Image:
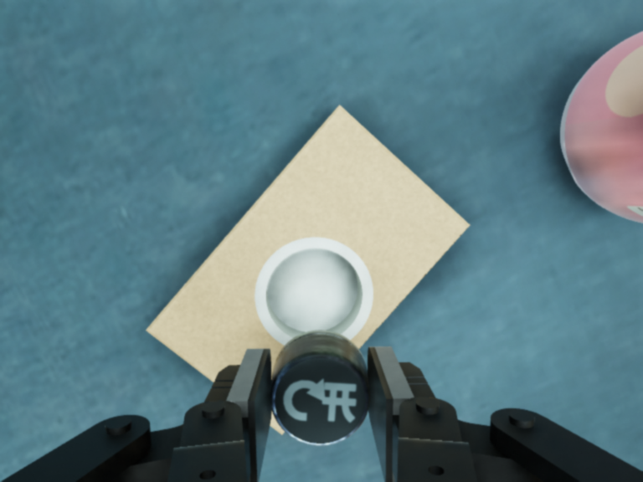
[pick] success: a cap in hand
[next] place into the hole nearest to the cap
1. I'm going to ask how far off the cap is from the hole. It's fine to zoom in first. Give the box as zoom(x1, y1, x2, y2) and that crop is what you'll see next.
zoom(160, 142, 500, 482)
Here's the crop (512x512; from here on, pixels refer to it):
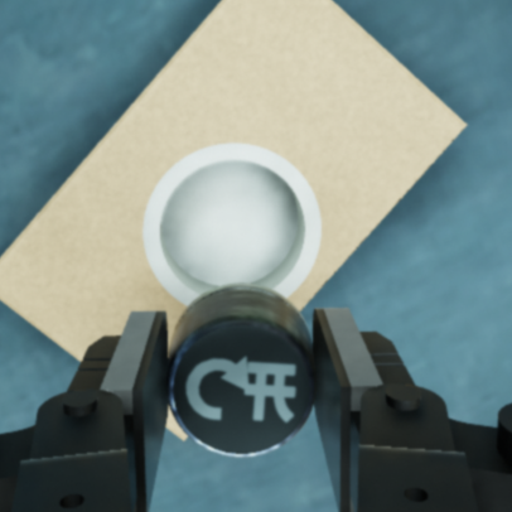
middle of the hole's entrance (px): (233, 231)
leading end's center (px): (241, 350)
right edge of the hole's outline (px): (303, 215)
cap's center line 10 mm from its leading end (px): (241, 370)
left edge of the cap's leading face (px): (172, 364)
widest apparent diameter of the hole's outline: 146 px
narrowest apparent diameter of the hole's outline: 140 px
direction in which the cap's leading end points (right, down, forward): [0.00, -0.15, 0.99]
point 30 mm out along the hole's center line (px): (242, 268)
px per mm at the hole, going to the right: 4.1
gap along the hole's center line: 22.8 mm
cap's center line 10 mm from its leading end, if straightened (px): (245, 370)
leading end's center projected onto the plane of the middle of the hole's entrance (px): (234, 312)
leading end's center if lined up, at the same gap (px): (240, 258)

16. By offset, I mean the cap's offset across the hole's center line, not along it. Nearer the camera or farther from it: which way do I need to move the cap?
Nearer the camera.

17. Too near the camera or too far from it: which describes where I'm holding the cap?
Too far from it.

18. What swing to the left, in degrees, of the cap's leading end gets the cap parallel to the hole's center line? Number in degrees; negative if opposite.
4.5

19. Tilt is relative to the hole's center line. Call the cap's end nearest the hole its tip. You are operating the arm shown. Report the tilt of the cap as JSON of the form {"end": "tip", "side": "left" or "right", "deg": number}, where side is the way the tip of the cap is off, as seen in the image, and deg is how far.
{"end": "tip", "side": "right", "deg": 4.5}
